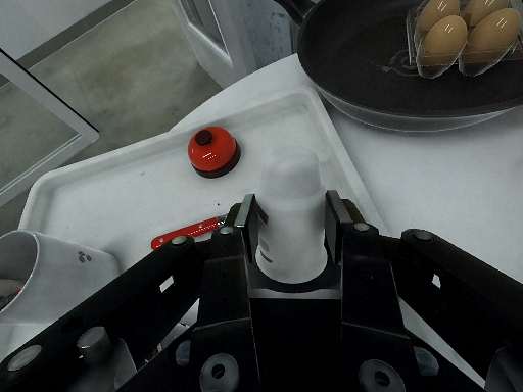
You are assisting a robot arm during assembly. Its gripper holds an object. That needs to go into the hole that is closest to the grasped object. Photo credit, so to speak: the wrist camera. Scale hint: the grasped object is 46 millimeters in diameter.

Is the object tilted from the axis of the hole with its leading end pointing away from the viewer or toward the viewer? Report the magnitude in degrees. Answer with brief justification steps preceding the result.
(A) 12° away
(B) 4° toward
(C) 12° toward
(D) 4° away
If it were straight, the object would be seen about 34° from end-on
It's seen about 46° from end-on
Its back end leans 46 - 34 = 12° away from the viewer, so its leading end points toward the viewer
Answer: C

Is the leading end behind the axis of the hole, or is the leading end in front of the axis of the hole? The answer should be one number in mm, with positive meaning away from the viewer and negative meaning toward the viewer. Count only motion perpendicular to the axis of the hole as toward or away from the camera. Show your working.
Leading end at [290, 254], hole at [315, 255]
Gap along the axis ≈ 12.4 mm
Pushed straight in, it lands at [290, 265]
Its miss has a component of 12.4 px toward the viewer
Scale that way ≈ 1.23 px/mm
Offset = 12.4 / 1.23 = 10.1 mm
Answer: -10.1

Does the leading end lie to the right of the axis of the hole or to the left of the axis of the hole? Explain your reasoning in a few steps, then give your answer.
Leading end at [290, 254], hole at [315, 255]
Gap along the axis ≈ 12.4 mm
Pushed straight in, it lands at [290, 265]
Its miss has a component of 24.3 px to the left
Scale that way ≈ 1.46 px/mm
Offset = 24.3 / 1.46 = 16.6 mm
Answer: Left

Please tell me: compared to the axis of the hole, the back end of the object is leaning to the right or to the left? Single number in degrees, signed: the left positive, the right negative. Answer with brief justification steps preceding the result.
Leading end at [290, 254]
50 mm back along its center line: [290, 187]
If it were straight, that would be at [292, 198]
The difference has a component of 3.7 px to the left
At about 1.89 px/mm, that's 3.7 / 1.89 = 2.0 mm
Its back end leans asin(2.0 / 50) = 2° that way, so its leading end points to the right
Answer: 2
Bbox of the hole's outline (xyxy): [282, 230, 350, 286]
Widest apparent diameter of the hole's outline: 69 px
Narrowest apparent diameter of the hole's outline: 55 px
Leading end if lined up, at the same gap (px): [317, 245]
